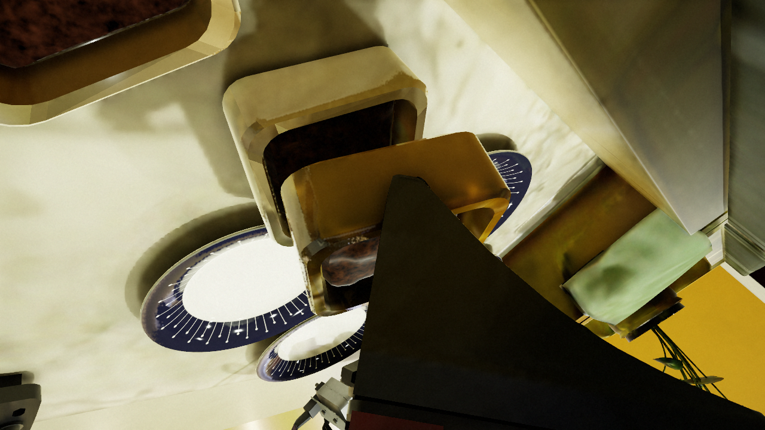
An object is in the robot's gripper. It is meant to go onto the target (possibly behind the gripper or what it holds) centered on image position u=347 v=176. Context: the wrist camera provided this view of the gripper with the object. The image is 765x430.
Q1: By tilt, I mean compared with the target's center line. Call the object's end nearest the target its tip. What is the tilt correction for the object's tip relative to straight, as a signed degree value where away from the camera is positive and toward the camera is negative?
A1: +5°
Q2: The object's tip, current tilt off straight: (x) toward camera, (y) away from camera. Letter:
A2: x
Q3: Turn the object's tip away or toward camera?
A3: away
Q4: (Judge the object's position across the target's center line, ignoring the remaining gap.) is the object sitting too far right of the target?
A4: yes
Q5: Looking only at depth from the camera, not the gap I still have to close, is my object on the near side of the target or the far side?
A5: It's on the far side.
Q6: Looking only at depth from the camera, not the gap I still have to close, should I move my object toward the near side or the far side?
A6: Toward the near side.
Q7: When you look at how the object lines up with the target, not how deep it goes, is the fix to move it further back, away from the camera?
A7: No
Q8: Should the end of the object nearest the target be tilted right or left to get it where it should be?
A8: left
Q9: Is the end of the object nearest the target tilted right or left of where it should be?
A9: right
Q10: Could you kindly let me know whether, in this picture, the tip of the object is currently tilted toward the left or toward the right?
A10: The tip is tilted toward the right.
